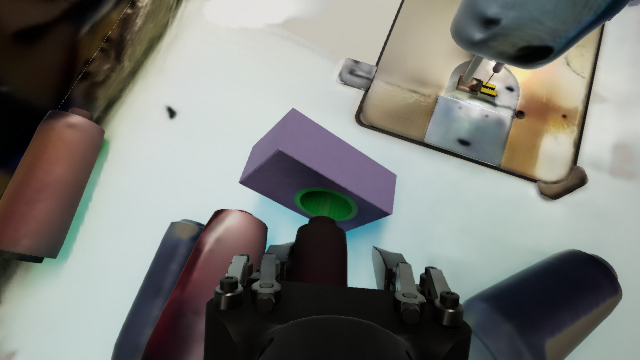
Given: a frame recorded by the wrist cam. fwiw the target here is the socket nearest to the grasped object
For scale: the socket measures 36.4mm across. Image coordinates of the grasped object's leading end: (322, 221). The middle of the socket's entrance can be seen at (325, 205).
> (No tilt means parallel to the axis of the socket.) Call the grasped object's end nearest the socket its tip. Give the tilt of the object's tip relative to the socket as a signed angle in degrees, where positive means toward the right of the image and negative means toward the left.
-8°
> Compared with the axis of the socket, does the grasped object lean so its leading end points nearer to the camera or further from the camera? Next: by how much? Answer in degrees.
Further, 1°
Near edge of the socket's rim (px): (328, 192)
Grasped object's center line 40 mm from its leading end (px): (318, 280)
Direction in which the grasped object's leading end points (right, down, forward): [0.07, -0.83, 0.55]
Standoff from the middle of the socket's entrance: 12.2 mm
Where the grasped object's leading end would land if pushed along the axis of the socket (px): (326, 205)
